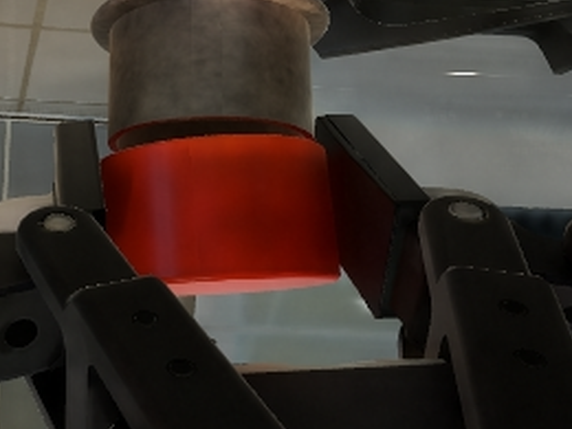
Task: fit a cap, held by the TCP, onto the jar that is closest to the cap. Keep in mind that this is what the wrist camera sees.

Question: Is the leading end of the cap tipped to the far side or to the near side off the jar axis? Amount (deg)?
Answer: Near side, 2°

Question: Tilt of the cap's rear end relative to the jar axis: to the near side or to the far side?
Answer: Far side

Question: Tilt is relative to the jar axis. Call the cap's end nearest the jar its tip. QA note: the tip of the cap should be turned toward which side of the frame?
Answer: Right

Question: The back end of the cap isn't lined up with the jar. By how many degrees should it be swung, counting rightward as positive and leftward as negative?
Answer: -4°
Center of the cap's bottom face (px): (206, 160)
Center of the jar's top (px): (209, 144)
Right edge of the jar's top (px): (315, 143)
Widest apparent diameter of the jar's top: 207 px
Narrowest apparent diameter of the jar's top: 52 px
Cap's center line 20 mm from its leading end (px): (216, 268)
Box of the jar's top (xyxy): [107, 116, 314, 168]
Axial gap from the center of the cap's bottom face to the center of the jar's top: 2.4 mm
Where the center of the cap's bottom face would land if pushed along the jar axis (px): (206, 148)
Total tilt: 5°
